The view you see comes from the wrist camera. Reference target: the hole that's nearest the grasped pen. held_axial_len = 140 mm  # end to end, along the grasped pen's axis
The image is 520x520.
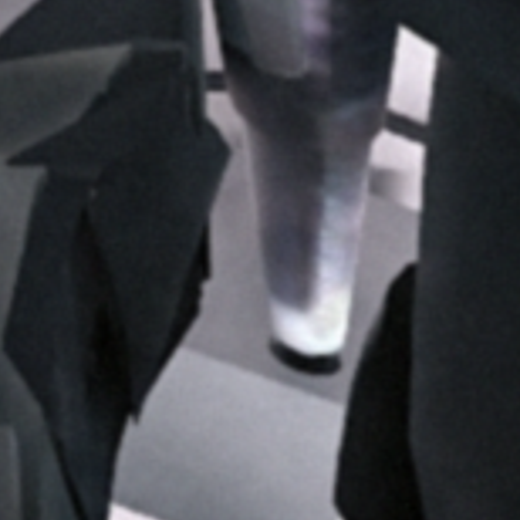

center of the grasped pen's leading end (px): (307, 345)
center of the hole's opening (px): (304, 354)
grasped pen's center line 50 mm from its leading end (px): (305, 243)
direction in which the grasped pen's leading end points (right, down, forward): [0.08, 0.12, 0.99]
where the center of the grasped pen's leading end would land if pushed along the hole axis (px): (304, 354)
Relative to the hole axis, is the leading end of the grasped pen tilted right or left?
right
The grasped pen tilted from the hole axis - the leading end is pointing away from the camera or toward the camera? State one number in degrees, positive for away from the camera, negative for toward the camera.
28
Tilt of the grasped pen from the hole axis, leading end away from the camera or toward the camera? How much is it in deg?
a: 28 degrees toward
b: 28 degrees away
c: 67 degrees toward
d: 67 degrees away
b
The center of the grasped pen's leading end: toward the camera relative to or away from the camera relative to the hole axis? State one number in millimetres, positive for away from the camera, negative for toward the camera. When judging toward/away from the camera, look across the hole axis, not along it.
0
